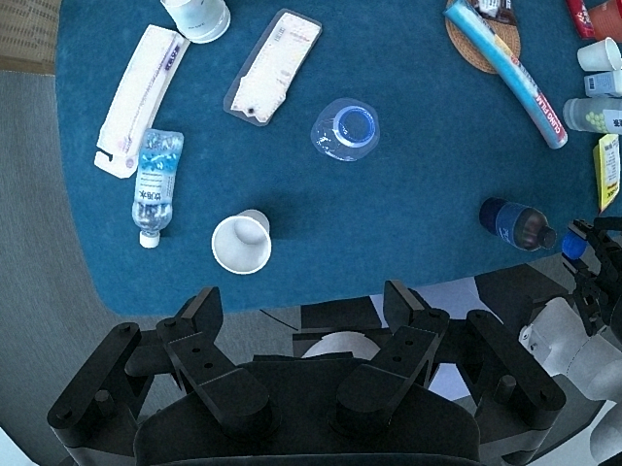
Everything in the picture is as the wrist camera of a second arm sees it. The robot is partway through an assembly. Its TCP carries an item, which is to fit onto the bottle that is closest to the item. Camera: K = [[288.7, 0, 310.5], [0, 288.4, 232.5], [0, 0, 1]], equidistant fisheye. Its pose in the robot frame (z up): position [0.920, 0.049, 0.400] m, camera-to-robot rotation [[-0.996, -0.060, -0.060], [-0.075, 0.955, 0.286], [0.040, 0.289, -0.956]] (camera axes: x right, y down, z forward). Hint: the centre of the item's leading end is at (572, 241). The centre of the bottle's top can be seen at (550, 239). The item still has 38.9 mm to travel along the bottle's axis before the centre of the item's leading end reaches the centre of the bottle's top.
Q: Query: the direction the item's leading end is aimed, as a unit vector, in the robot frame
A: [-0.19, -0.16, -0.97]
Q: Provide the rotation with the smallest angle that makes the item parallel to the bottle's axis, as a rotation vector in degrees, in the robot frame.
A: [9, -11, 0]
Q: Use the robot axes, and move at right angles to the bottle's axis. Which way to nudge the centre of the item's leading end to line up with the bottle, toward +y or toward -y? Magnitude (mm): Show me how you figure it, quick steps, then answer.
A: Move toward the bottom of the picture ≈ 8.5 mm, along [0.18, 0.98, 0.00]
Move further from the camera ≈ 5.0 mm, along [-0.98, 0.18, 0.00]
y: 8.5 × 0.98 + 5.0 × 0.18 = 9.2 mm
Answer: 9.2 mm +y
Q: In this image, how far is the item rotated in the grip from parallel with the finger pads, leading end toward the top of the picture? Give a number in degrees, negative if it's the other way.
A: 0
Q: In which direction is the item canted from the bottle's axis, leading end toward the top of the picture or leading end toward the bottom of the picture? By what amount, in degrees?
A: 11 degrees up
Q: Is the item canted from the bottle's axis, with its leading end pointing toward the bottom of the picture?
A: no
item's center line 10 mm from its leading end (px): (576, 245)
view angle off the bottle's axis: 52 degrees
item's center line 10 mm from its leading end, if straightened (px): (577, 244)
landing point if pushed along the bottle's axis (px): (551, 232)
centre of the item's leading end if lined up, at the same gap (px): (571, 249)
